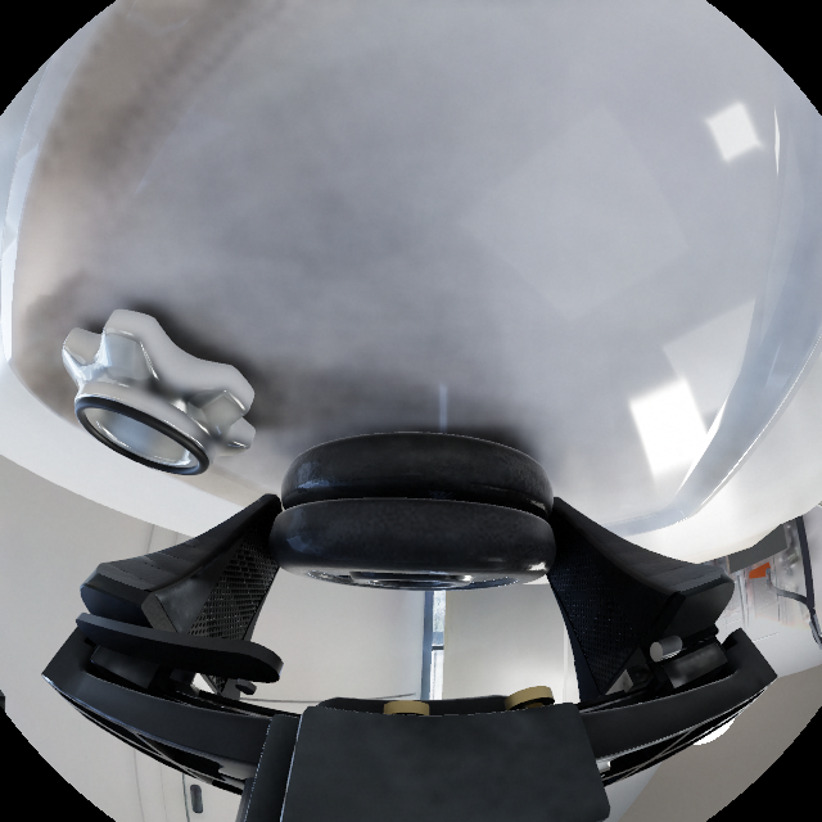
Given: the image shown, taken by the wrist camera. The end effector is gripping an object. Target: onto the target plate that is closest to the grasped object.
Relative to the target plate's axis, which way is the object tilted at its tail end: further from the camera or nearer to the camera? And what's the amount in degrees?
nearer, 1 deg
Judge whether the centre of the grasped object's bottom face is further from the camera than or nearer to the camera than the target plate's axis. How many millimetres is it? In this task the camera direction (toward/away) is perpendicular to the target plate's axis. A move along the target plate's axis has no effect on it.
Hard to tell from this view: somewhere between 8 mm nearer and 2 mm further. I'd look again from closer, or from another side.
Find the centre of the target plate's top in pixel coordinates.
(414,530)
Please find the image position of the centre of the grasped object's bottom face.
(412,538)
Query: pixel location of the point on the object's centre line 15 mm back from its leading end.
(411,581)
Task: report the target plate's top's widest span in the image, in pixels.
262 px
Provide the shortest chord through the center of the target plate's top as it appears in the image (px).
59 px
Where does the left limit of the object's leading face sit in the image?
(283,527)
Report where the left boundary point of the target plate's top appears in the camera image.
(290,519)
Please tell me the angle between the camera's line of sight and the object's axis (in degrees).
78 deg
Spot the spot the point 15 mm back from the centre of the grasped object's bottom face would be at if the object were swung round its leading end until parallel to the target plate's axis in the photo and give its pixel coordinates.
(410,581)
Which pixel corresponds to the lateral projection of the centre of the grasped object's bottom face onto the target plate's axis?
(414,538)
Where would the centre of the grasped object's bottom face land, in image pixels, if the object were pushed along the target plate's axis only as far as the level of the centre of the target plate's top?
(413,529)
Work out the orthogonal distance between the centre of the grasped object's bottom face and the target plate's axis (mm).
1 mm
